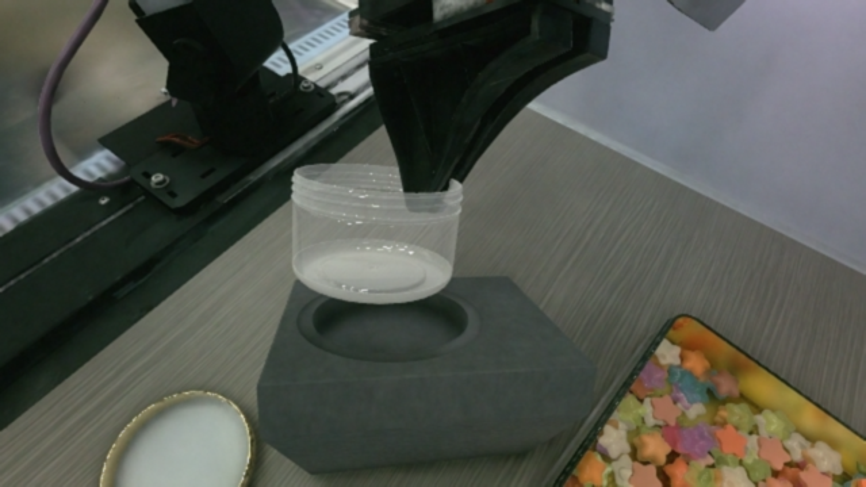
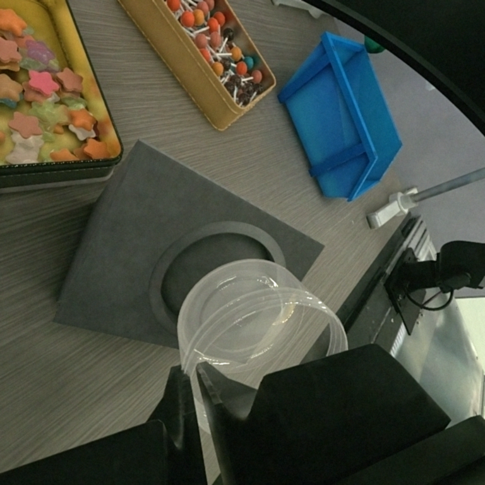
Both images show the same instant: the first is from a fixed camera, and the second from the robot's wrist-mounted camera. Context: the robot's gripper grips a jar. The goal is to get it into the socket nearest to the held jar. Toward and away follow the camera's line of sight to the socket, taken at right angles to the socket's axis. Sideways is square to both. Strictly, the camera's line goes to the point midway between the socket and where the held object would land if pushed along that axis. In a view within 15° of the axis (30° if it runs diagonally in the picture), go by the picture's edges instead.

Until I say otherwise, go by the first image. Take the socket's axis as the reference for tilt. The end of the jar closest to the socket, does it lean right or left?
It leans left.

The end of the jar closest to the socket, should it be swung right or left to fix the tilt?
It should be swung right.

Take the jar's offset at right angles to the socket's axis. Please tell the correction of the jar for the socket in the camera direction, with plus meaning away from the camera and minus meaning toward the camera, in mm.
-2 mm

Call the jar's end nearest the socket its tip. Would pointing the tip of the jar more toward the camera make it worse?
No

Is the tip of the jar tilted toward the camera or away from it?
away

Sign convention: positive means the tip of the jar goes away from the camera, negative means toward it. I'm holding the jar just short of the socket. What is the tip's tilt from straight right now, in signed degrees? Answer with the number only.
2

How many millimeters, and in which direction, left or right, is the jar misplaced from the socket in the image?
10 mm, left
